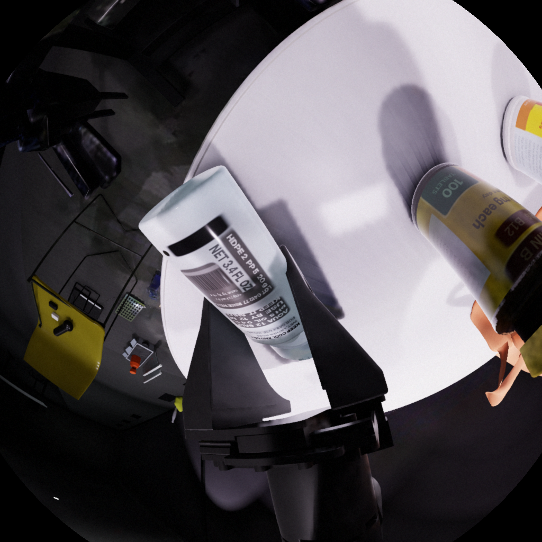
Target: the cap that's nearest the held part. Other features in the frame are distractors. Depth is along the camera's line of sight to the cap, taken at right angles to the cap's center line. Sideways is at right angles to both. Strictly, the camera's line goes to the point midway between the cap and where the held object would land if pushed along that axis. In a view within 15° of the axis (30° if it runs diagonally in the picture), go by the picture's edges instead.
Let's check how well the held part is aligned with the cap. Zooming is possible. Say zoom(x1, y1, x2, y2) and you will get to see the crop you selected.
zoom(250, 270, 370, 390)
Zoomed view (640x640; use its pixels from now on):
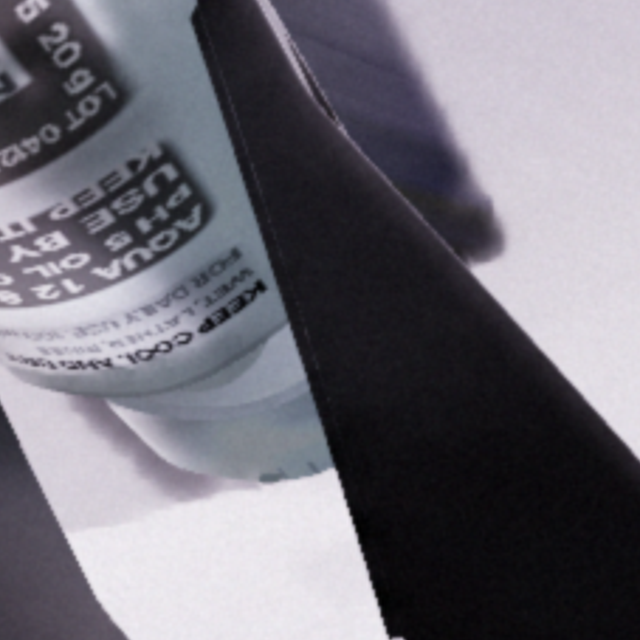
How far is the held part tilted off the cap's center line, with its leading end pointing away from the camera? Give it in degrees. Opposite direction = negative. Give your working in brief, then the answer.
If it were straight, the held part would be seen about 37° from end-on
It's seen about 37° from end-on
Its rear end leans 37 - 37 = 0°
=> 0
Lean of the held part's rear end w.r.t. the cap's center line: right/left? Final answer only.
Left
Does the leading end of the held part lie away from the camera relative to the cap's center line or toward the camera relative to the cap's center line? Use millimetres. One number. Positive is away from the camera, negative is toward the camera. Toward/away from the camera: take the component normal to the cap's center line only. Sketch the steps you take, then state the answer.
Leading end at (207, 327), cap at (244, 312)
Gap along the axis ≈ 4.9 mm
Pushed straight in, it lands at (221, 345)
Its miss has a component of 12.2 px toward the camera
Scale that way ≈ 6.19 px/mm
Offset = 12.2 / 6.19 = 2.0 mm
=> -2.0
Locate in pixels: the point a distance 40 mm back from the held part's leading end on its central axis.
(52, 146)
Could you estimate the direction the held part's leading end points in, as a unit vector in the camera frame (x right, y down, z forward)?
[0.45, 0.64, 0.62]
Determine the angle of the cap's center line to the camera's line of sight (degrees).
37°
